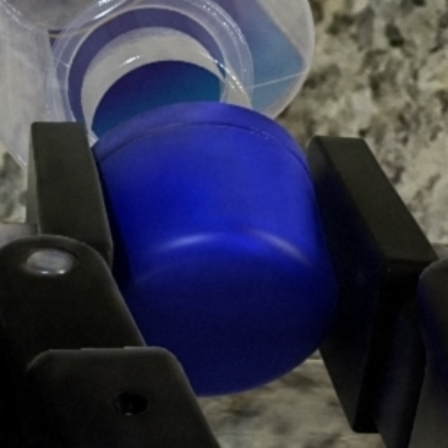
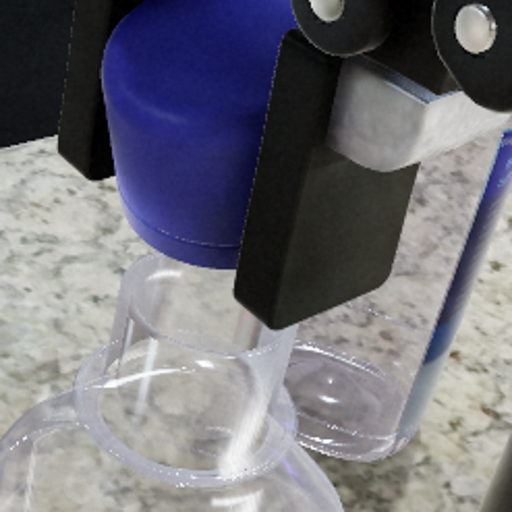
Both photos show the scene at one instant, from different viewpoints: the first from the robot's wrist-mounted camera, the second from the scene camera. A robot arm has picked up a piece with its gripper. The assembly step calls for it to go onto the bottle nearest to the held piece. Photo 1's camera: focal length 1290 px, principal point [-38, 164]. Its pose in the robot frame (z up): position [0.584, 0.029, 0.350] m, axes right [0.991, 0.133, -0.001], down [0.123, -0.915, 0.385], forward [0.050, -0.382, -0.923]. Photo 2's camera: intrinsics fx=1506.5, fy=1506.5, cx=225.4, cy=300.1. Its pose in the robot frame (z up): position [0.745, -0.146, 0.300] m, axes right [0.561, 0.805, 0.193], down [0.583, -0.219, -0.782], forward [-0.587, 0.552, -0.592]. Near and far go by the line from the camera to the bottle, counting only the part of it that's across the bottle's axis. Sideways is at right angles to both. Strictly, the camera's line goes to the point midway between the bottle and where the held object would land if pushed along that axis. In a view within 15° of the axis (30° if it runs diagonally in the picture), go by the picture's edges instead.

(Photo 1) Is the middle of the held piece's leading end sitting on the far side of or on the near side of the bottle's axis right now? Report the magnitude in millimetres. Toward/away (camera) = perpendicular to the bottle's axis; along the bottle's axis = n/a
Far side, 0.5 mm
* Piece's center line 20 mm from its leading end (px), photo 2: [225, 64]
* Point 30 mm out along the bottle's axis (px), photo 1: [201, 220]
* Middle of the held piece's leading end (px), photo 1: [188, 190]
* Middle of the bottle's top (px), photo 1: [166, 131]
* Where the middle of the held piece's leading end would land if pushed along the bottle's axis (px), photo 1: [166, 135]
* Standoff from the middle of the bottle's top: 19.8 mm
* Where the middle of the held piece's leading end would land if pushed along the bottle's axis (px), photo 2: [208, 302]
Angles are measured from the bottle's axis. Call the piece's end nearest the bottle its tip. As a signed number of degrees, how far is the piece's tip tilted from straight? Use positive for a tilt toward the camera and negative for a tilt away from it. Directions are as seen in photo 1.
+18°
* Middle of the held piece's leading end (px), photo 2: [236, 182]
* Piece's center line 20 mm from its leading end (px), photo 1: [208, 307]
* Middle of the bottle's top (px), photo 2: [210, 300]
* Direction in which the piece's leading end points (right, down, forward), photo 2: [0.07, 0.64, 0.76]
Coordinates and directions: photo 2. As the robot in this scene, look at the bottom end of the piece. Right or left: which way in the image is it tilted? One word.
right
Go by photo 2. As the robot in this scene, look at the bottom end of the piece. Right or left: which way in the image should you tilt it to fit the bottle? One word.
left
